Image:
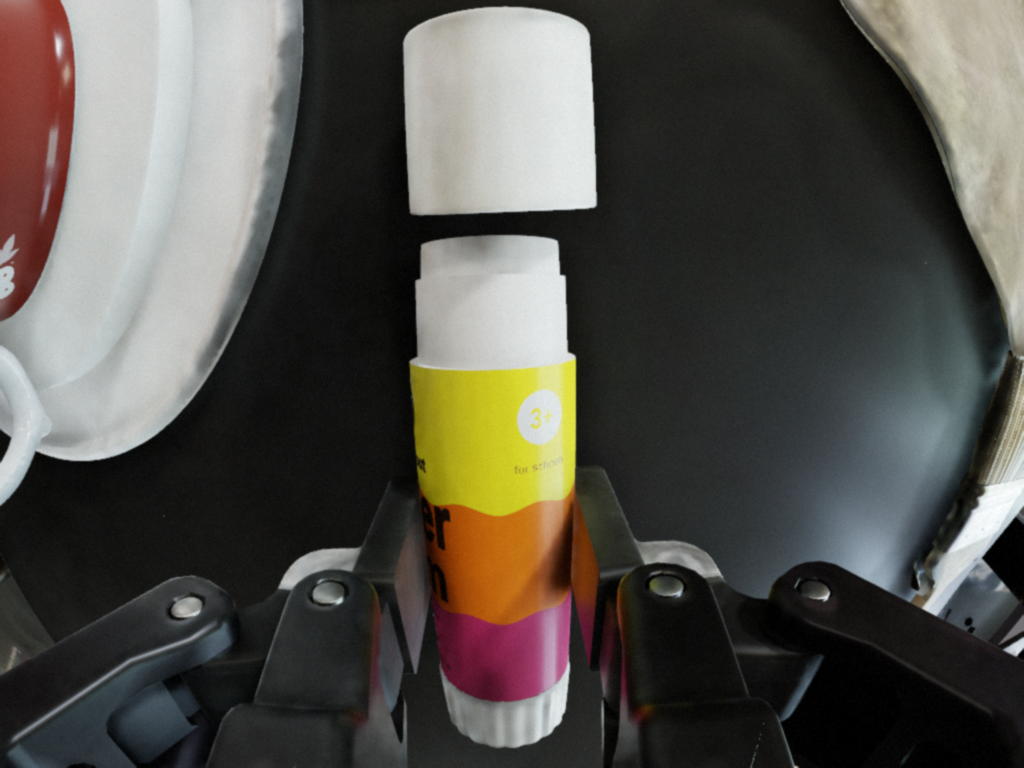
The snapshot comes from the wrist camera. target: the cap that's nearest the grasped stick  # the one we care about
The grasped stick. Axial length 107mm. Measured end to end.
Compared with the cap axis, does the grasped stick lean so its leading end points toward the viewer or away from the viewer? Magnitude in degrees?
away, 13 degrees
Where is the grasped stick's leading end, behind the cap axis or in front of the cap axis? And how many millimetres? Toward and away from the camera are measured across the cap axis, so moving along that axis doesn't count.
Hard to tell from this view: somewhere between 3.0 mm in front and 14.0 mm behind. A closer look or another angle would help.
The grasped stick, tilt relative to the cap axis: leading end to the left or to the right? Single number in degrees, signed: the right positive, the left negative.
+1
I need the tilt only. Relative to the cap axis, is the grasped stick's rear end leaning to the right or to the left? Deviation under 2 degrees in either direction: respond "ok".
ok
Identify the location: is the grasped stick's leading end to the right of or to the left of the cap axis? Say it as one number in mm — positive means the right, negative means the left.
-2.6
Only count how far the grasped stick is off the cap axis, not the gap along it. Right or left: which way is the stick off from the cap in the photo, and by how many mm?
Left, 2.6 mm
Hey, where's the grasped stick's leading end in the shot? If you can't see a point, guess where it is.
[489, 241]
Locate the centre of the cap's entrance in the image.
[503, 207]
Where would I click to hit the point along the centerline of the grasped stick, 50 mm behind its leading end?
[497, 509]
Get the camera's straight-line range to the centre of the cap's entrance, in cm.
7.9 cm
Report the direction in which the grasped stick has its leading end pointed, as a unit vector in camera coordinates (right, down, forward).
[-0.02, -0.98, -0.19]
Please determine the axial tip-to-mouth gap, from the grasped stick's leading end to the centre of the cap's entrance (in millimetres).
6.0 mm
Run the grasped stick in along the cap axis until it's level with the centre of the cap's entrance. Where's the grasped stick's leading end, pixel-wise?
[487, 207]
